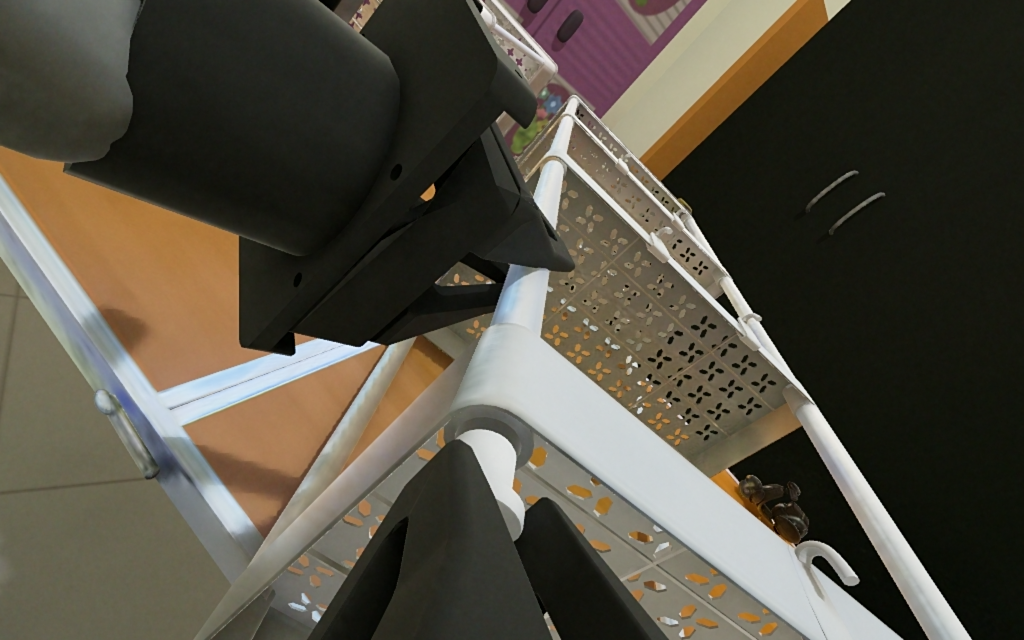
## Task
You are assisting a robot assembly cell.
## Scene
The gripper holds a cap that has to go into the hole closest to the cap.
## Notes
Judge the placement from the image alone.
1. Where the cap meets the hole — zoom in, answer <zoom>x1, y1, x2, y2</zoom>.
<zoom>400, 370, 530, 500</zoom>
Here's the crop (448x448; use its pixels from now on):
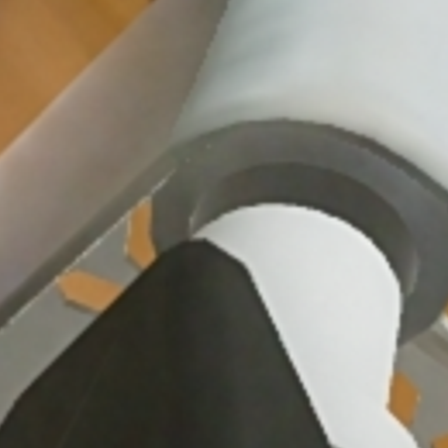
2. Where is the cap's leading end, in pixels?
(291, 276)
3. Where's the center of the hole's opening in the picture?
(302, 252)
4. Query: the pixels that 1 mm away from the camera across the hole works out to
12.2
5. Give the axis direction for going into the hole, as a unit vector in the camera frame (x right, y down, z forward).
[0.14, -0.49, 0.86]
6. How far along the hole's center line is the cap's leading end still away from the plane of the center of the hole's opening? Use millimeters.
3 mm
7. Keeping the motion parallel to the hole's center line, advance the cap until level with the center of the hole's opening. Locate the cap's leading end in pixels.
(299, 244)
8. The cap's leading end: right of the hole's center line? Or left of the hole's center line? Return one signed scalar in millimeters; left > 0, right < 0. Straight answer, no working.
0
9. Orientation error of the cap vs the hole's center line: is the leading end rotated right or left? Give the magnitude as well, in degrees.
left, 1 deg
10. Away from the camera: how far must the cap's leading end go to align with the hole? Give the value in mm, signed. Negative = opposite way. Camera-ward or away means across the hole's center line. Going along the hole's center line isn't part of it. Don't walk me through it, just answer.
1
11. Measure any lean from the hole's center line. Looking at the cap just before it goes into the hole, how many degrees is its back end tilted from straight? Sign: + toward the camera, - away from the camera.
-4°
